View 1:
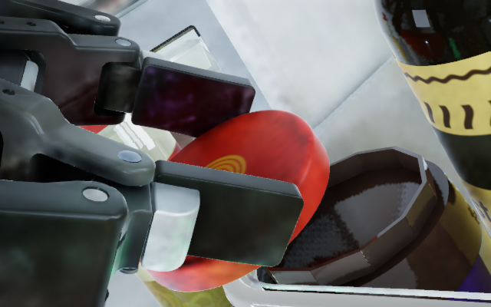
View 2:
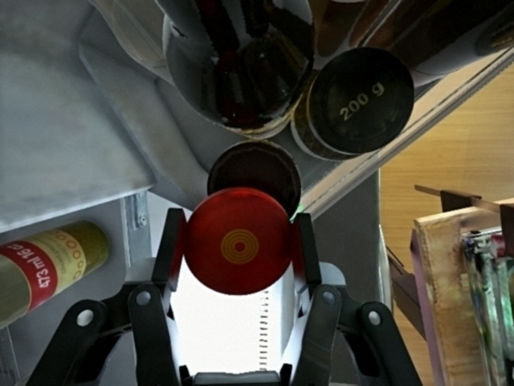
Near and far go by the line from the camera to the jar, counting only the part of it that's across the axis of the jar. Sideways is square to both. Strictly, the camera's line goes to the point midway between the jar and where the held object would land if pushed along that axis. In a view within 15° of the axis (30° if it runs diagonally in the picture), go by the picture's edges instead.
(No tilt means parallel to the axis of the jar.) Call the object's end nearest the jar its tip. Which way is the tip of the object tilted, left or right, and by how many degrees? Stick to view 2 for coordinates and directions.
Left, 10 degrees

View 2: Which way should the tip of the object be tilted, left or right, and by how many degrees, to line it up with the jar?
Right, 10 degrees

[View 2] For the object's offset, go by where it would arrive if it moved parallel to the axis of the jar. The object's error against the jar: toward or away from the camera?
Away

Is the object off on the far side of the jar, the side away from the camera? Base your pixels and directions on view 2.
Yes
